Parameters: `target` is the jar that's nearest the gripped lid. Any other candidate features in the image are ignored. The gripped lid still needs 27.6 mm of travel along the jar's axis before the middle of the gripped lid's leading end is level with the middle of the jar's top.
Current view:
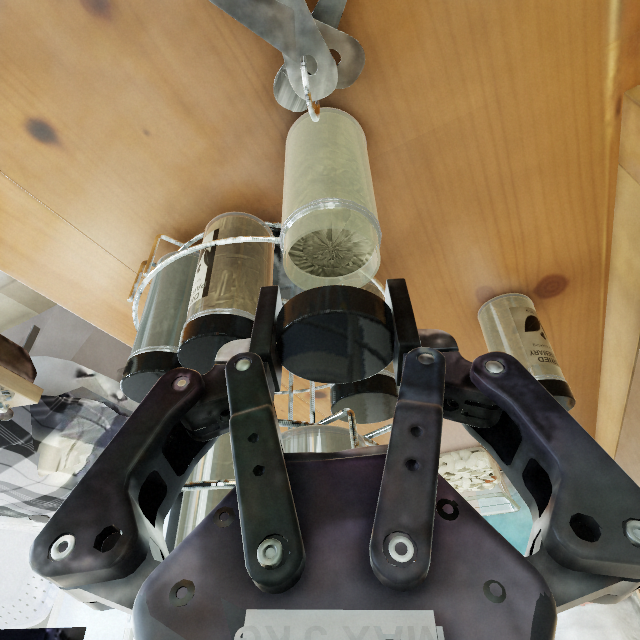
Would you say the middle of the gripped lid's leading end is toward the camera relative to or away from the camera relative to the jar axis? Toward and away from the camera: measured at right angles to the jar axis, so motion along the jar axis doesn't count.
Away

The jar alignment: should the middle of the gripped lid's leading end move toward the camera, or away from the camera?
Toward
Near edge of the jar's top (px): [329, 225]
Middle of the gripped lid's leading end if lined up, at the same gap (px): [334, 317]
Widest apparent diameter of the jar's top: 98 px
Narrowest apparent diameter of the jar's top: 69 px
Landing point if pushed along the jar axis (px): [332, 273]
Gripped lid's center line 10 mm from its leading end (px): [335, 347]
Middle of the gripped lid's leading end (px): [335, 326]
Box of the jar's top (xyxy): [283, 225, 380, 295]

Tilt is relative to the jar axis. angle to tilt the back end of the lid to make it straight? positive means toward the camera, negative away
-4°
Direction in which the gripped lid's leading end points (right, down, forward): [0.00, -0.76, 0.65]

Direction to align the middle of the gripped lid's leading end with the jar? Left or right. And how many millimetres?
0.0 mm
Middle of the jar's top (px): [331, 263]
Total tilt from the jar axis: 4 degrees
